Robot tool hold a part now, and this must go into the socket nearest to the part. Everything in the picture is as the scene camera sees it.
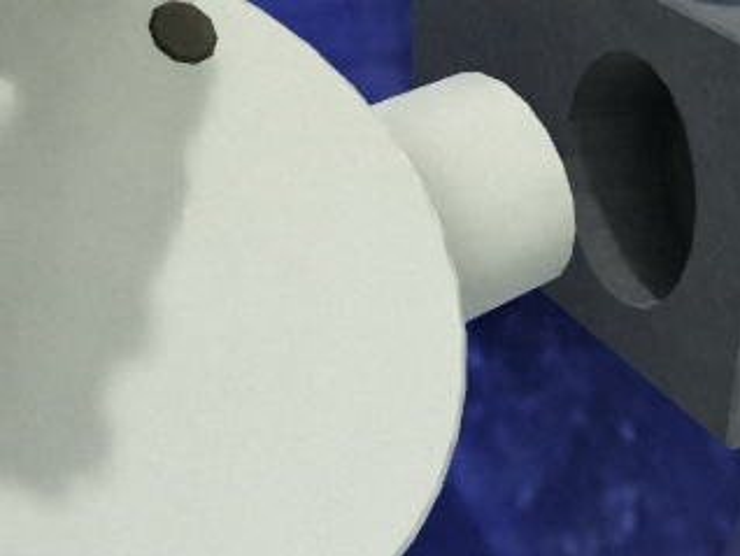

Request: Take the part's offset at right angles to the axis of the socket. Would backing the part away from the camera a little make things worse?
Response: Yes
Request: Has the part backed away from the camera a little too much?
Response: Yes
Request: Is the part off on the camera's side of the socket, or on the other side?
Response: the other side
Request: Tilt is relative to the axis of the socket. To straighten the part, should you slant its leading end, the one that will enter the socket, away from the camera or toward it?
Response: toward
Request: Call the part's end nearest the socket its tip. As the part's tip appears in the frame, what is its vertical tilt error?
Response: Tip tilted up
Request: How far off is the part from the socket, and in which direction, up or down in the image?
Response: 1.8 mm up
